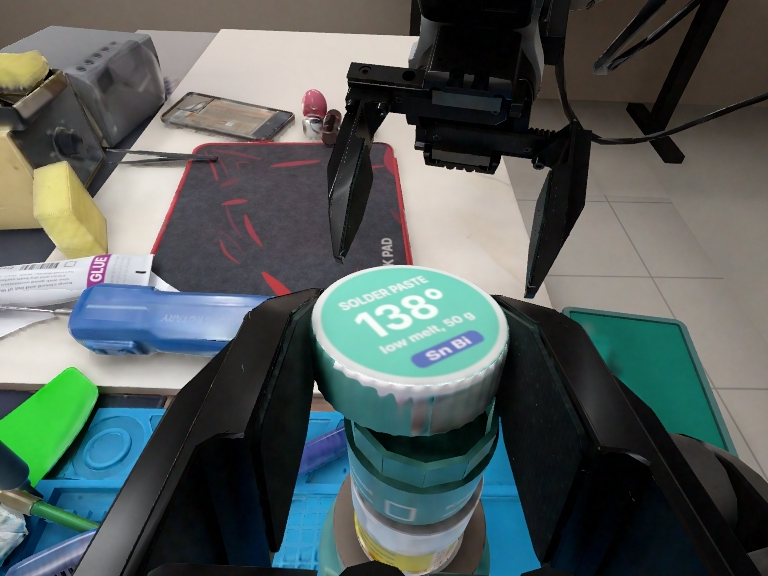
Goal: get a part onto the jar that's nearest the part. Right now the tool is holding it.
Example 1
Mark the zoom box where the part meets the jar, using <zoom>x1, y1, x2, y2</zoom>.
<zoom>210, 240, 530, 560</zoom>
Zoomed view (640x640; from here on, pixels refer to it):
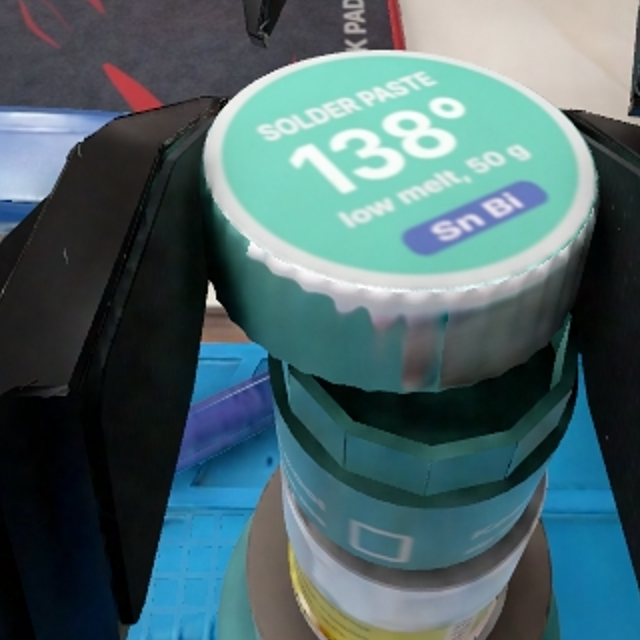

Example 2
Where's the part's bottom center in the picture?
(391, 243)

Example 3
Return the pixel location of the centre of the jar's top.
(429, 307)

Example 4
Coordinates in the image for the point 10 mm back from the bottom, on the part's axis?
(398, 166)

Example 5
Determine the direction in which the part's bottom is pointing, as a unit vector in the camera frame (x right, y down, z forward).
[-0.04, 0.83, 0.56]

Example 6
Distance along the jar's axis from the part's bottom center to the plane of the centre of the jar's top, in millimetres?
7 mm

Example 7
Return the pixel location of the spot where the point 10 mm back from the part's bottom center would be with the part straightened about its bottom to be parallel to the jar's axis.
(397, 182)

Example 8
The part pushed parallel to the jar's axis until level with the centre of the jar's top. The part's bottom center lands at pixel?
(388, 278)

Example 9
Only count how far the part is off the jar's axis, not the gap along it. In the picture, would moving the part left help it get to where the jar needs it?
No

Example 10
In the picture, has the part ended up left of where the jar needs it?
Yes

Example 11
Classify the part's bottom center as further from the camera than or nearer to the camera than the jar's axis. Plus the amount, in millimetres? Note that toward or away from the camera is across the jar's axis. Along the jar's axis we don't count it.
3 mm further

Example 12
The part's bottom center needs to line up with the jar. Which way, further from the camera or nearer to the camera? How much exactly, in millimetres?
3 mm nearer

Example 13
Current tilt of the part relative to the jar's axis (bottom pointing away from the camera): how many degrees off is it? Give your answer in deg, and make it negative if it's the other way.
-12

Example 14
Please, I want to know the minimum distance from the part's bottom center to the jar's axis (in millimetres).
5
